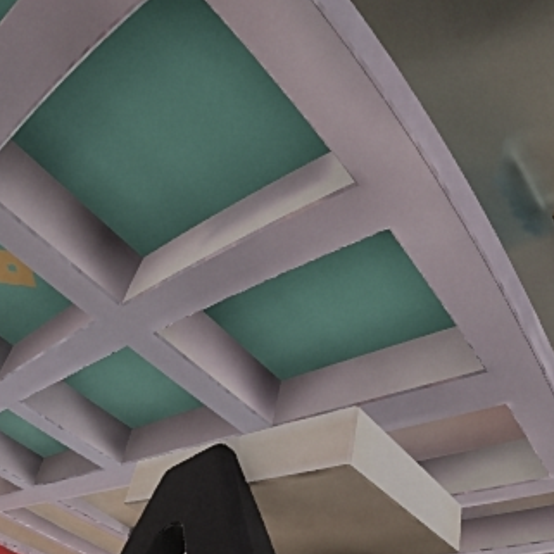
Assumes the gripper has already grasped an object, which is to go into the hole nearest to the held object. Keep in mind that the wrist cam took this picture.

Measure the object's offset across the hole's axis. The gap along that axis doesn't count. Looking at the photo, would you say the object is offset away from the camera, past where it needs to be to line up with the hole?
Yes
